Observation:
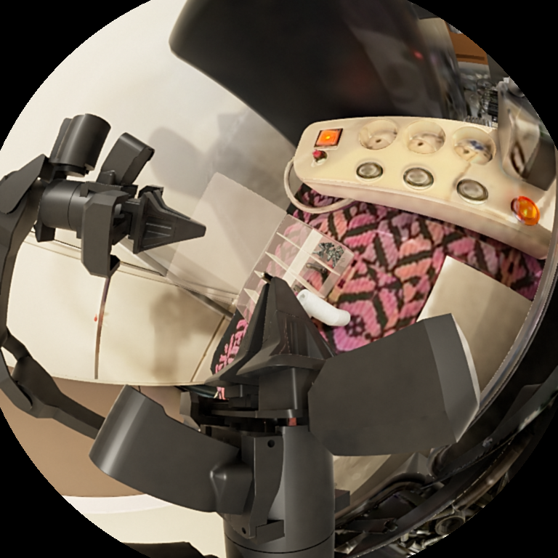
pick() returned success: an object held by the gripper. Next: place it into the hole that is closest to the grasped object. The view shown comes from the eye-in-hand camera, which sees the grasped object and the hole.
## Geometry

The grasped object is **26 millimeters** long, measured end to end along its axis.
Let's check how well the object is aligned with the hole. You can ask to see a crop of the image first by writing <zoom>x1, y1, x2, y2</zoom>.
<zoom>240, 230, 340, 330</zoom>
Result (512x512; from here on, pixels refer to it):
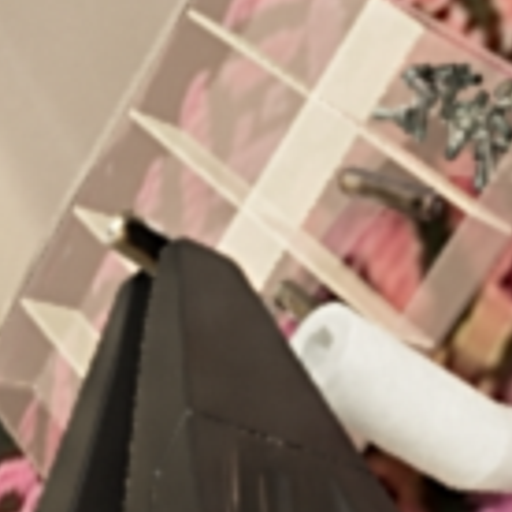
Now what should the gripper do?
Move the object 3.4 mm to the far side. Then slide it straight in.
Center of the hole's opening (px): [315, 349]
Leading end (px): [263, 318]
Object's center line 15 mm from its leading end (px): [180, 266]
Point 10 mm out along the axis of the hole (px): [265, 319]
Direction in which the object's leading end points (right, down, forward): [0.78, 0.50, 0.38]
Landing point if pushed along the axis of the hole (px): [325, 356]
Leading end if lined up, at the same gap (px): [254, 312]
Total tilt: 1°
